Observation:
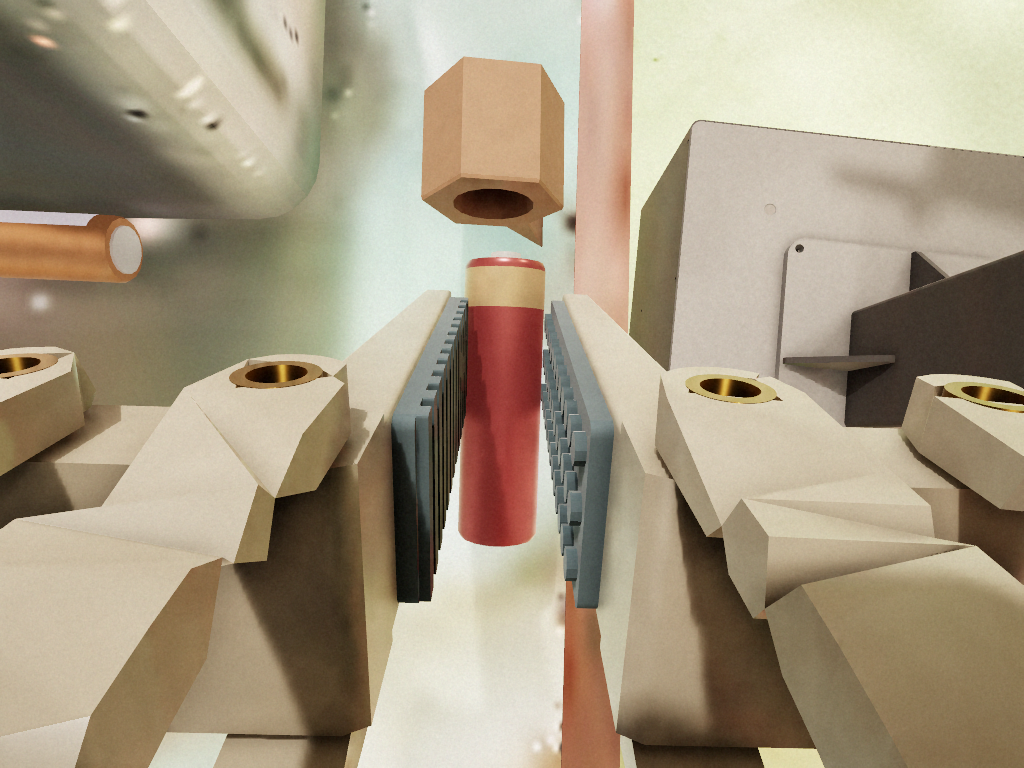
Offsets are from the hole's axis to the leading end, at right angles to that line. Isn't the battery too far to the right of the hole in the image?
Yes
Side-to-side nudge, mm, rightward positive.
-2.4 mm
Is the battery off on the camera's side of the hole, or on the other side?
the camera's side
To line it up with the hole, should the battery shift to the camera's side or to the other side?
the other side
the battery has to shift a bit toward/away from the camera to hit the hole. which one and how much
away, 5.4 mm
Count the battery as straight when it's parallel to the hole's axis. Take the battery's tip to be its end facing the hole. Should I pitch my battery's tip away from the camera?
Yes.
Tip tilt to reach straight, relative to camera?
8° away from the camera.
